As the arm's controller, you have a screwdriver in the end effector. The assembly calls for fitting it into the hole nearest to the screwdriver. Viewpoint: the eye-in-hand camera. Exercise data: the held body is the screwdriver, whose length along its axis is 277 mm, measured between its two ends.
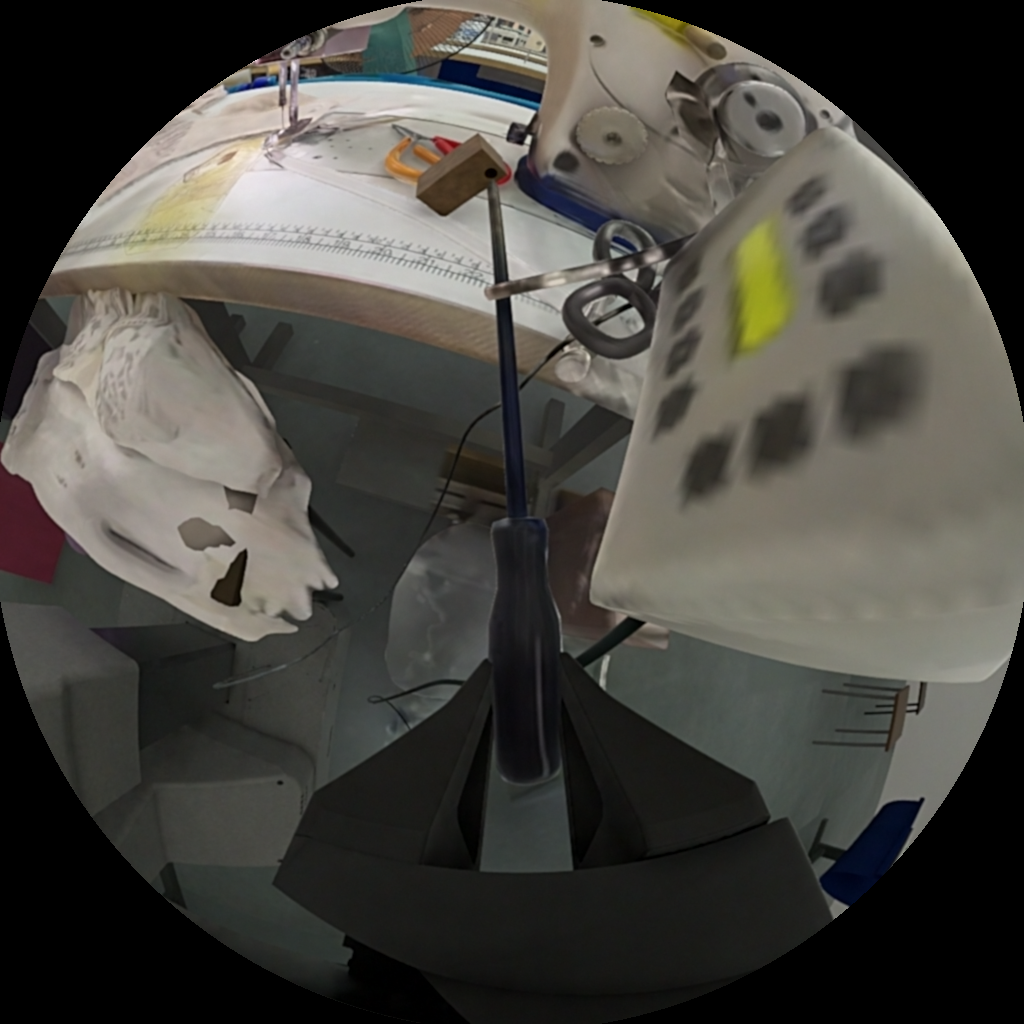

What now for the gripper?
Tilt the screwdriver's back end 4° to the right and 3° nearer to the camera, pivoting on its leading end. Shift the screwdriver 0.4 cm nearer to the camera. Then guide it straight in.

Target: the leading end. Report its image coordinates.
(492, 180)

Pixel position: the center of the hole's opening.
(491, 173)

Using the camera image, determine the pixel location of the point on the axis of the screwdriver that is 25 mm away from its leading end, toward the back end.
(493, 200)

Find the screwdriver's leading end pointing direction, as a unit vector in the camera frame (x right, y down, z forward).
[-0.06, -0.99, 0.15]

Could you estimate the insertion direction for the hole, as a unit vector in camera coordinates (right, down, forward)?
[-0.13, -0.97, 0.20]

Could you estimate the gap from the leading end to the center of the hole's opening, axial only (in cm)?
0.3

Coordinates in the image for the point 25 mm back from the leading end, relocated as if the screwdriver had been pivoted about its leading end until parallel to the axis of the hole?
(496, 198)

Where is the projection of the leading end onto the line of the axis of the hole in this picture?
(491, 175)

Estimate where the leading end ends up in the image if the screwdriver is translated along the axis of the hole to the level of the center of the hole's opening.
(491, 178)
